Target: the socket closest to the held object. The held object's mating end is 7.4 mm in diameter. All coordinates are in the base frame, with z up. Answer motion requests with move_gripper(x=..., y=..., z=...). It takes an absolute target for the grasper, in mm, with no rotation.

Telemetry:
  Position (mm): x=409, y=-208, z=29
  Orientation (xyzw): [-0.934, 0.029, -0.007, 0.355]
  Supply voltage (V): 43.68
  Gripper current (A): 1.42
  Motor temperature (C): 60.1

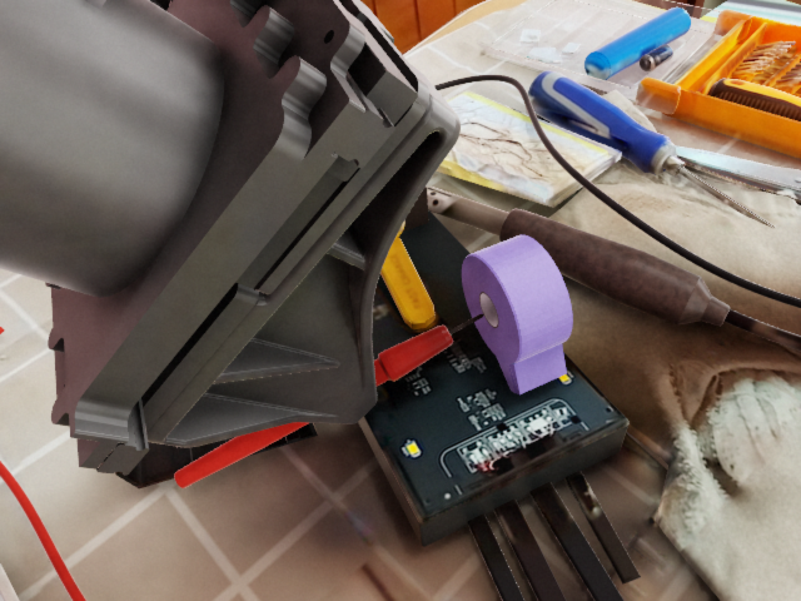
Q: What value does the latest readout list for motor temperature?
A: 60.1 C
